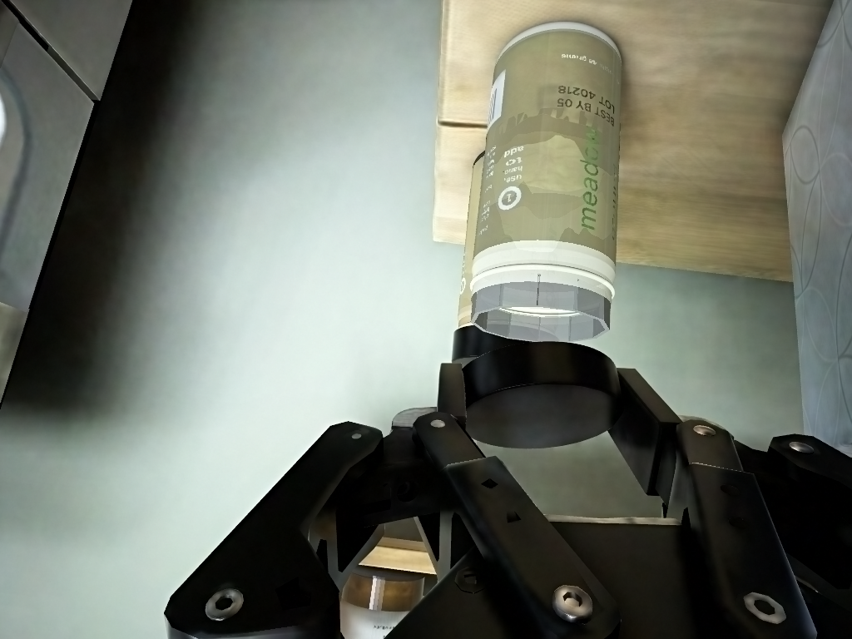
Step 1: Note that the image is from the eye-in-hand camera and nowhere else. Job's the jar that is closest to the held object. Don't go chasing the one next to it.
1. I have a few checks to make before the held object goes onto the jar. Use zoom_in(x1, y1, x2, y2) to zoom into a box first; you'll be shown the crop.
zoom_in(450, 210, 680, 440)
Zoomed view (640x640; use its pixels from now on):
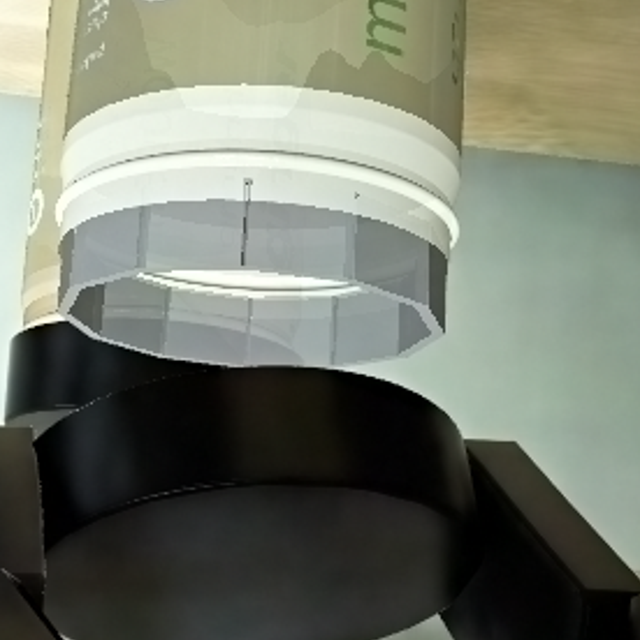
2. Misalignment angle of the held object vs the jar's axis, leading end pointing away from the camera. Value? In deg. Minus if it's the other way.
+18
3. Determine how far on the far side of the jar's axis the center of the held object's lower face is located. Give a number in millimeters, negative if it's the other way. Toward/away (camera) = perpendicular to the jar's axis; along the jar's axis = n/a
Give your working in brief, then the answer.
Leading end at (234, 479), jar at (244, 323)
Gap along the axis ≈ 18.6 mm
Pushed straight on, it lands at (244, 324)
Its miss has a component of 1.2 px away from the camera
Scale that way ≈ 2.26 px/mm
Offset = 1.2 / 2.26 = 0.5 mm
Answer: +0.5
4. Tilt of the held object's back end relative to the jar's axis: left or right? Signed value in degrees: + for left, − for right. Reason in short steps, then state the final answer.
Leading end at (234, 479)
10 mm back along its center line: (244, 559)
If it were straight, that would be at (228, 566)
The difference has a component of 15.2 px right
At about 9.15 px/mm, that's 15.2 / 9.15 = 1.7 mm
Its back end leans asin(1.7 / 10) = 10° that way, so its leading end points left
Answer: -10
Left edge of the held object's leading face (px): (14, 492)
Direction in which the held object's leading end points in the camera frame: [0.01, -0.82, 0.57]
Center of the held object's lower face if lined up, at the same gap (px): (234, 478)
